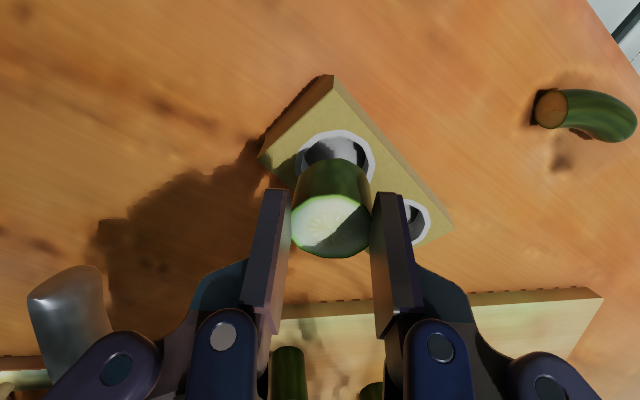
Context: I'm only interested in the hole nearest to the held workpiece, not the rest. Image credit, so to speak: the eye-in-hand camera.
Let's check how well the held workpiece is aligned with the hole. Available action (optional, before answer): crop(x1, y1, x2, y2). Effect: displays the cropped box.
crop(260, 50, 460, 250)
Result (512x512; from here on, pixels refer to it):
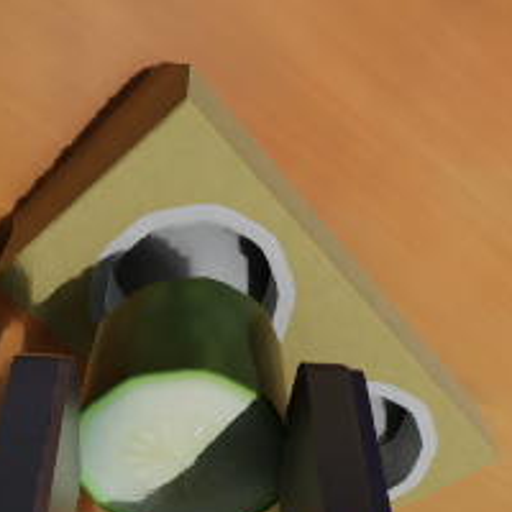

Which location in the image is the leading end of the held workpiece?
(187, 361)

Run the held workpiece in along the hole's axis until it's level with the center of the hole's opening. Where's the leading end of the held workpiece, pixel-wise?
(190, 288)

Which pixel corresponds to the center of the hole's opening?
(191, 301)

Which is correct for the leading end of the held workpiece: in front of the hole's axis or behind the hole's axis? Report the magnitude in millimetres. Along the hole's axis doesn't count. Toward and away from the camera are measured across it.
2.7 mm in front

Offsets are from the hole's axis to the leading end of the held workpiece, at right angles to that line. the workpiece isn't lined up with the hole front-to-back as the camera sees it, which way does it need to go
back, away from the camera

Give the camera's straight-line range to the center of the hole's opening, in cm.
13.5 cm

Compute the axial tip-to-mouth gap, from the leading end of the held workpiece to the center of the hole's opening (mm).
22.7

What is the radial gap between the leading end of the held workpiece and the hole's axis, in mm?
2.7
